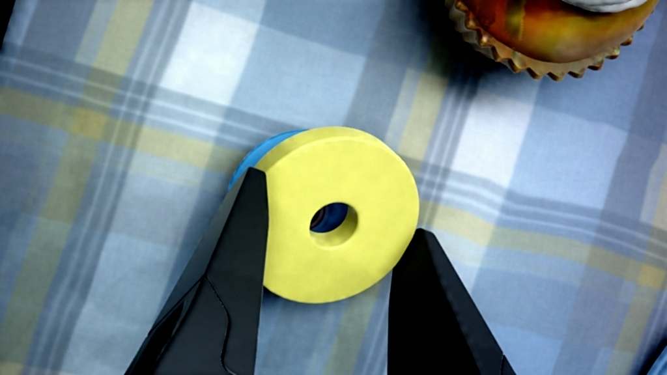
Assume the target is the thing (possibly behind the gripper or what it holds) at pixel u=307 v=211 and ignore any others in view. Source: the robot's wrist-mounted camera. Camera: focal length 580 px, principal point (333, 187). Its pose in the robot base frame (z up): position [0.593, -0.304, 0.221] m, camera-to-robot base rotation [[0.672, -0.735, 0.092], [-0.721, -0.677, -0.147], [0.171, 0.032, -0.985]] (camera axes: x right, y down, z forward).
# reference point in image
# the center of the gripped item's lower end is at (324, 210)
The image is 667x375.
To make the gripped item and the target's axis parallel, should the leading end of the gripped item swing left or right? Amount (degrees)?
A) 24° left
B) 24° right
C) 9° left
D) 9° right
D

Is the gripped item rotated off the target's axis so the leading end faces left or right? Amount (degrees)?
9° left

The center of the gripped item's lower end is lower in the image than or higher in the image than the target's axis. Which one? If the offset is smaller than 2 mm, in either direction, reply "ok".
ok

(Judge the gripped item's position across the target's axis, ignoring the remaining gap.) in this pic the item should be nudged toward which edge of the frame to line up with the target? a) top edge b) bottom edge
b

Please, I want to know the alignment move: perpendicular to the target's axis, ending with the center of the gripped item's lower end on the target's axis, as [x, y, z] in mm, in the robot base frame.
[-2.3, 0.9, 0.0]

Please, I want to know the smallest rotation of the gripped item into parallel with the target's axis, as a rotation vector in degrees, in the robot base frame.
[-22, 10, 0]

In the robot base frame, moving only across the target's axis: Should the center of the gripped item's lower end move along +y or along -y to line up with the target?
+y

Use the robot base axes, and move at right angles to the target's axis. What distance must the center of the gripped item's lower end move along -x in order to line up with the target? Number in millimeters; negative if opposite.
2.3

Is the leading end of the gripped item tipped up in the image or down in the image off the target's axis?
Up
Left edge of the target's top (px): (224, 212)
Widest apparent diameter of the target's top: 164 px
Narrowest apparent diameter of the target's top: 160 px
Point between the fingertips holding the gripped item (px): (328, 209)
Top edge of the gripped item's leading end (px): (336, 125)
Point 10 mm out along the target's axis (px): (312, 213)

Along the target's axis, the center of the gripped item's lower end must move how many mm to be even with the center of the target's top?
Unclear from nearly end-on: about 3 to 20 mm. A look from the side would settle it.
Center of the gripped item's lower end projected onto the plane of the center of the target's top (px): (315, 206)
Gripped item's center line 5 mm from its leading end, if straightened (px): (327, 212)
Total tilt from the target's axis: 25°
